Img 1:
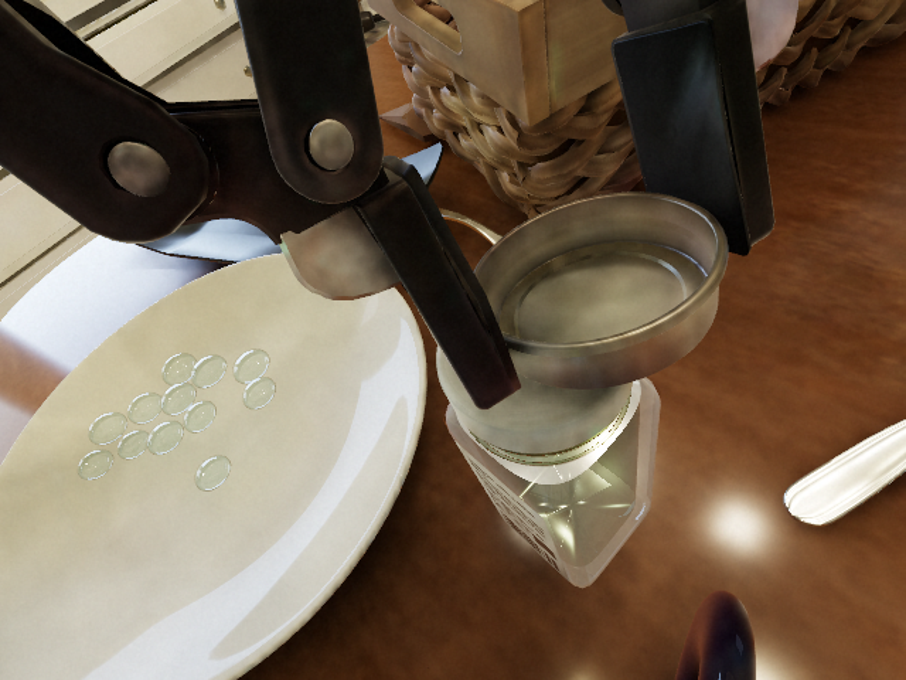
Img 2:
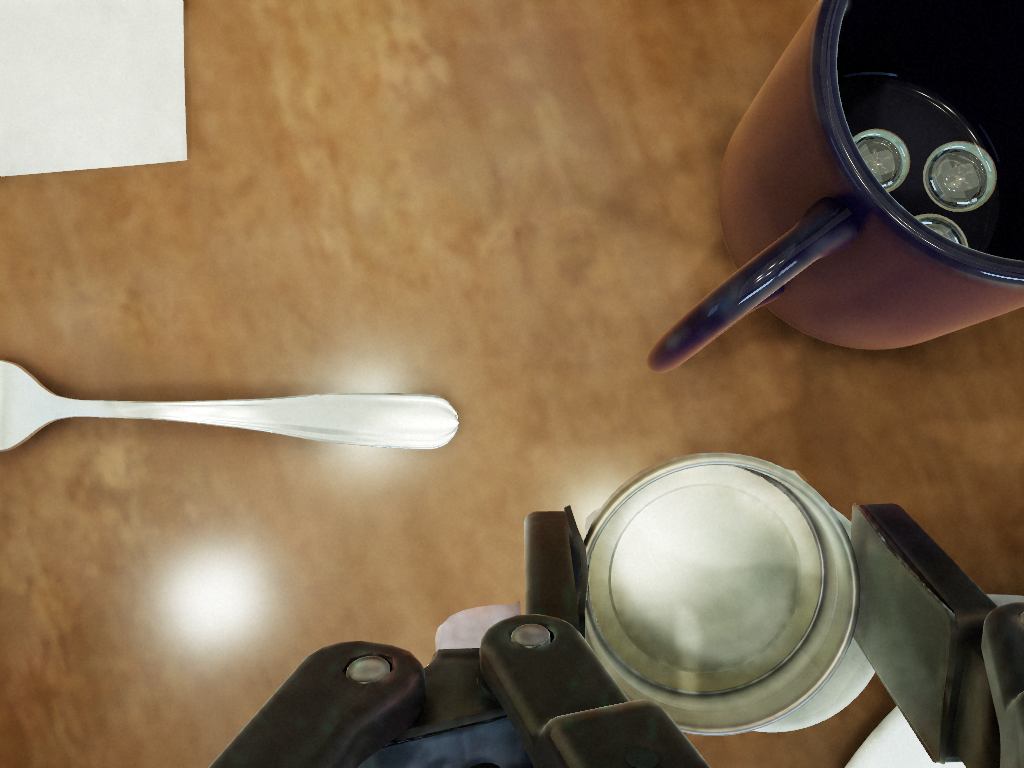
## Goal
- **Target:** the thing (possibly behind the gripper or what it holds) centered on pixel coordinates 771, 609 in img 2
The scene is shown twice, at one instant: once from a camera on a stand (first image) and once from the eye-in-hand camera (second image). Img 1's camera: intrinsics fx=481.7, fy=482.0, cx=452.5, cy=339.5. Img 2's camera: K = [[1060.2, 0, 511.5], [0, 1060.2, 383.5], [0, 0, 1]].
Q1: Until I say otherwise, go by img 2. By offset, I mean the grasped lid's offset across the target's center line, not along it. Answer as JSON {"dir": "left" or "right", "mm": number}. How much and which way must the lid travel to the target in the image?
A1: {"dir": "right", "mm": 12}
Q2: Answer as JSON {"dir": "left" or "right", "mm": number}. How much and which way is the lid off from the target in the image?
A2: {"dir": "left", "mm": 12}
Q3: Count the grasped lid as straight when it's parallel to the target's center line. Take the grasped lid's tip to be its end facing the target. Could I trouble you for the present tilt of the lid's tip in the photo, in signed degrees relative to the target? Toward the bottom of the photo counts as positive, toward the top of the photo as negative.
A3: -11°
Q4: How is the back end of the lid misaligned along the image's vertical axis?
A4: Tilted down
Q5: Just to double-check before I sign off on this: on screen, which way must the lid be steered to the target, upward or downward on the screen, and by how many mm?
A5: Downward, 6 mm
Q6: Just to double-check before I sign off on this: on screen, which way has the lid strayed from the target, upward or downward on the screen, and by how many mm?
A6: Upward, 6 mm
